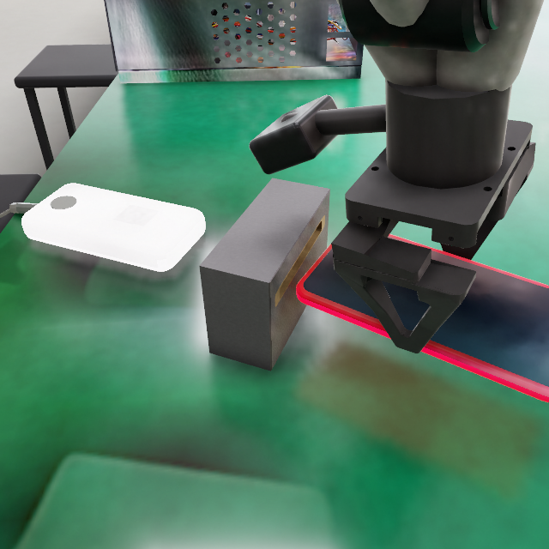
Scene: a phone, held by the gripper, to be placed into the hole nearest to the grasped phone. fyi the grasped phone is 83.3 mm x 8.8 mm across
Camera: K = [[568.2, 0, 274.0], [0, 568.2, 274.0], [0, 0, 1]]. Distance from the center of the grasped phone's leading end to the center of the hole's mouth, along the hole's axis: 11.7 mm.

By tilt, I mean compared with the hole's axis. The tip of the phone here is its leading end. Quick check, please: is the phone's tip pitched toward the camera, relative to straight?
No
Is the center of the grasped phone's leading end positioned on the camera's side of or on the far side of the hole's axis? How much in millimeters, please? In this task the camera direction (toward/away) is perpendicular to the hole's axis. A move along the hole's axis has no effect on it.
Hard to tell from this view: probably between 3.0 mm to the camera's side and 9.0 mm to the far side. A closer look or another angle would help.
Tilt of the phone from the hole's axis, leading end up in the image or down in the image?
up
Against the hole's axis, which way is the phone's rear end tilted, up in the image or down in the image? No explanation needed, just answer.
down
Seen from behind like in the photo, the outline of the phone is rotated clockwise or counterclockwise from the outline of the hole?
counterclockwise
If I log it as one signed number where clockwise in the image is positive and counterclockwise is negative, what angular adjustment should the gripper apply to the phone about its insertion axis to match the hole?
6°
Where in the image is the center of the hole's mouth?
[302, 256]
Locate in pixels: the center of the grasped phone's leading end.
[321, 257]
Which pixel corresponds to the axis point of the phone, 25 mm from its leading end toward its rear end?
[354, 269]
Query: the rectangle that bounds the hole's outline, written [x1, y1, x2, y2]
[279, 221, 321, 298]
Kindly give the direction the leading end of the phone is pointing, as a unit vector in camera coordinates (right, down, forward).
[-0.84, -0.33, 0.42]
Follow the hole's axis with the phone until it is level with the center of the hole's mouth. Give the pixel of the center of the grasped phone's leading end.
[305, 253]
